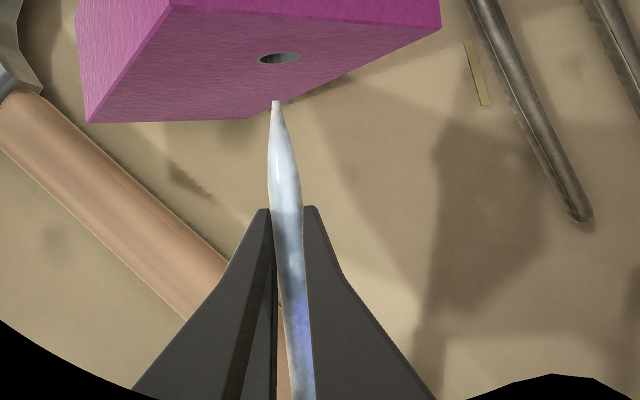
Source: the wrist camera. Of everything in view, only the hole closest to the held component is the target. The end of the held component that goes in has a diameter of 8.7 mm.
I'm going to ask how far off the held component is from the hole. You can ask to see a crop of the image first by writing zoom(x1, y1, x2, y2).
zoom(150, 30, 360, 240)
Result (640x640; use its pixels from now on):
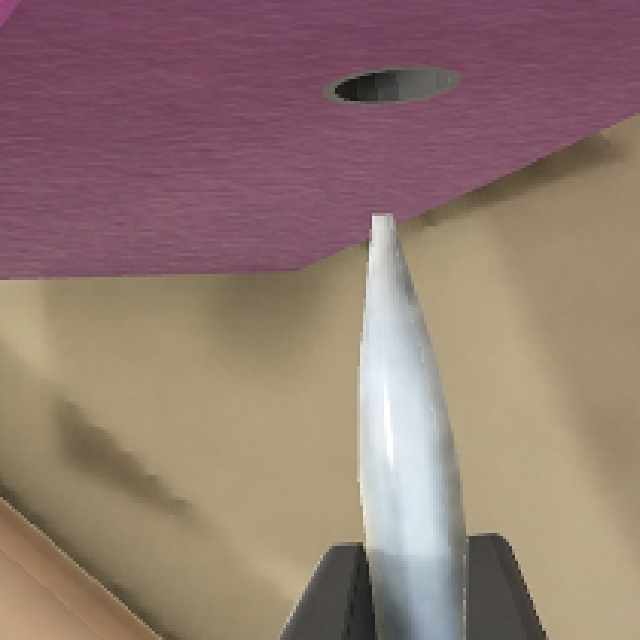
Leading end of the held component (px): (382, 214)
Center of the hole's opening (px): (392, 86)
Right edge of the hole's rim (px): (450, 80)
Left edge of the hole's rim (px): (333, 92)
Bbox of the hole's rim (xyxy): [334, 69, 449, 102]
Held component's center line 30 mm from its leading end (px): (419, 559)
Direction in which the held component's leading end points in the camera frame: [-0.08, -0.96, -0.28]
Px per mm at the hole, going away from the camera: 3.2
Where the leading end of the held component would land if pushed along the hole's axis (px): (368, 95)
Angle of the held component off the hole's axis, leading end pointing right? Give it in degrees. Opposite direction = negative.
+1
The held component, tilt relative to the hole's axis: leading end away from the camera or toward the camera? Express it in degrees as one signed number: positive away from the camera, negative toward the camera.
-16
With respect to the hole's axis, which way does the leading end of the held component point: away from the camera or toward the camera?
Toward
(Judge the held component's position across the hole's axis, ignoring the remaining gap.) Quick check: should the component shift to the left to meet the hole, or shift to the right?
It should shift to the right.
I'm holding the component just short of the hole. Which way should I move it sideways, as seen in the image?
Right.
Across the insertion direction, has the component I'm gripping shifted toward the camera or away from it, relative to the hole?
It has shifted away from the camera.
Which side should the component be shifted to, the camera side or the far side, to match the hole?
The camera side, 2.0 mm.
